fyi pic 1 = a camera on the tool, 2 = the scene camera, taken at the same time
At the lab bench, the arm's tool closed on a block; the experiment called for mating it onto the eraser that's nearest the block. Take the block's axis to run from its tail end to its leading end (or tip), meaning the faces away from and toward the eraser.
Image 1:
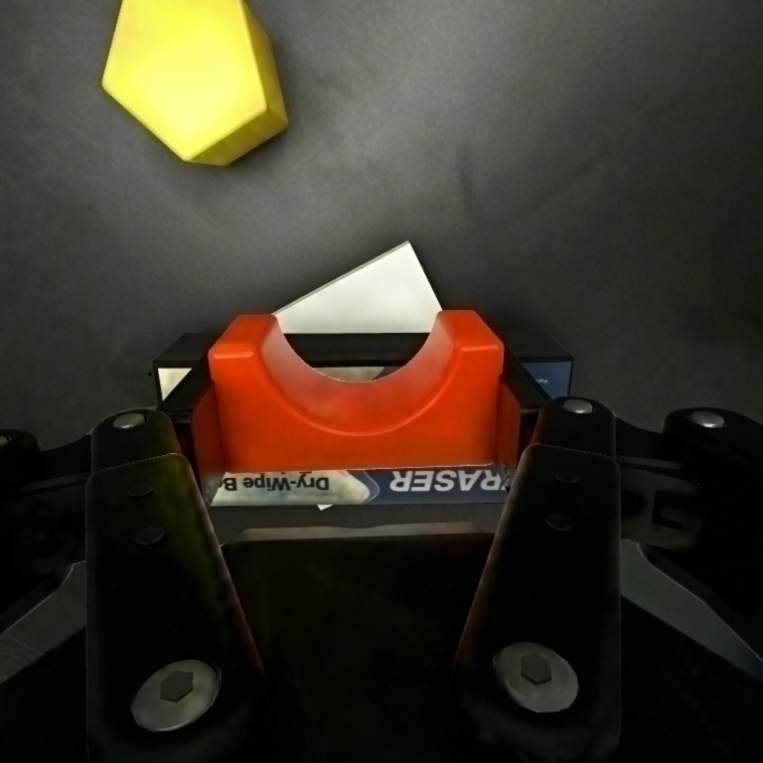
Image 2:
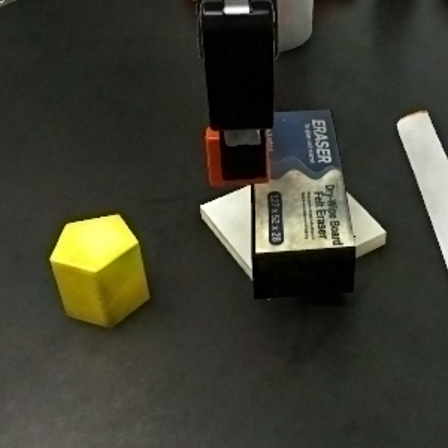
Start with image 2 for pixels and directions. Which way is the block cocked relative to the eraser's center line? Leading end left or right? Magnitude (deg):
left, 0.7°

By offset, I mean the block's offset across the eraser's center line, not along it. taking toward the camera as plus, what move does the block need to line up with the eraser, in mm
-0.7 mm

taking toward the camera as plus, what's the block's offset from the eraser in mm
+0.7 mm

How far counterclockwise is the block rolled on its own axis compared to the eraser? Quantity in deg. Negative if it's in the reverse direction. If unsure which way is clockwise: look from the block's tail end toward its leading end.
0.8

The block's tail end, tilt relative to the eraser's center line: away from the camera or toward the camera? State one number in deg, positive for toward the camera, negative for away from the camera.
-1.2

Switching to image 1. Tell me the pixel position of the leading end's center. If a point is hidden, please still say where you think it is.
(358, 365)

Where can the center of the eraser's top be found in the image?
(363, 437)

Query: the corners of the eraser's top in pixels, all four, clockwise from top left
(146, 361), (574, 358), (554, 503), (170, 509)

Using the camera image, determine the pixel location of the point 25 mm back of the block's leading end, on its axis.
(359, 403)

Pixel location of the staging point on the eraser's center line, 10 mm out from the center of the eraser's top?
(362, 452)

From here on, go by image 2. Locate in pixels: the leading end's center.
(239, 151)

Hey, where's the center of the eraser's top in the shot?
(297, 173)

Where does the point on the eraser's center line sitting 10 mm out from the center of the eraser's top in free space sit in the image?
(296, 159)

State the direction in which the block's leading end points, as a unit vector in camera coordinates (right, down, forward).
[-0.03, 0.82, 0.57]

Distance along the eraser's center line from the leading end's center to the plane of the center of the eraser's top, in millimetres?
17.9 mm

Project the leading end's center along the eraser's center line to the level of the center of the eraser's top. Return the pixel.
(241, 178)

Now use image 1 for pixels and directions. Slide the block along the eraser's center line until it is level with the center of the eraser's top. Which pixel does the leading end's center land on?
(359, 345)

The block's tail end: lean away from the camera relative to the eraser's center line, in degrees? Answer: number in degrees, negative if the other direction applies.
0.7
